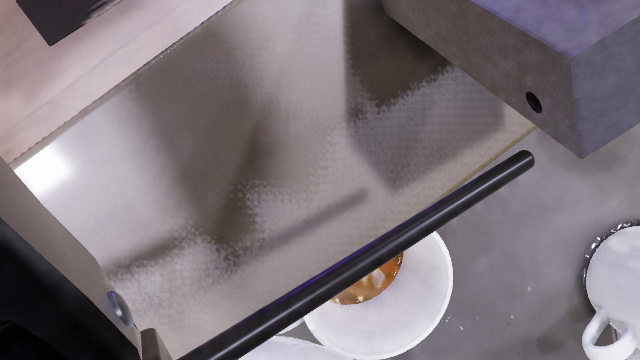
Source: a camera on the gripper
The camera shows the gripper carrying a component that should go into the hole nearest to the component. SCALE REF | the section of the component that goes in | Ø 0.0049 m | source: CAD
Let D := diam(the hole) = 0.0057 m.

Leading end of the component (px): [529, 157]
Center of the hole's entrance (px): [533, 102]
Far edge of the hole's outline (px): [529, 105]
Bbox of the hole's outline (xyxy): [525, 91, 542, 113]
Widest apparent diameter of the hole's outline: 25 px
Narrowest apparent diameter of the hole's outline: 11 px
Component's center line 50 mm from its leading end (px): [345, 273]
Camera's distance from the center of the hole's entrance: 14.9 cm
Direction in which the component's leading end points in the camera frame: [0.82, -0.46, 0.32]
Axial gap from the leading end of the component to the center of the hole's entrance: 8.1 mm
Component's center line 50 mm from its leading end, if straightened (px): [336, 277]
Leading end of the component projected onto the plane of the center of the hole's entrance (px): [559, 138]
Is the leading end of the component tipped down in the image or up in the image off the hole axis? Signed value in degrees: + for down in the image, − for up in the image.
0
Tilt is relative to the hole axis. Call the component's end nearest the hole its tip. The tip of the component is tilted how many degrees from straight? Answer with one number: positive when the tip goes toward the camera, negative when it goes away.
-15°
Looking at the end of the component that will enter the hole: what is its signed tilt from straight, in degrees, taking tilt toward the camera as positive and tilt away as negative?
-15°
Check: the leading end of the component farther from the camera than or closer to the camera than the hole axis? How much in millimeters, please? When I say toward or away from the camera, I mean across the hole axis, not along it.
Closer, 0.8 mm
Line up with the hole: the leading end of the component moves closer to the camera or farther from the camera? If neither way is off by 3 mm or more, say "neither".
neither
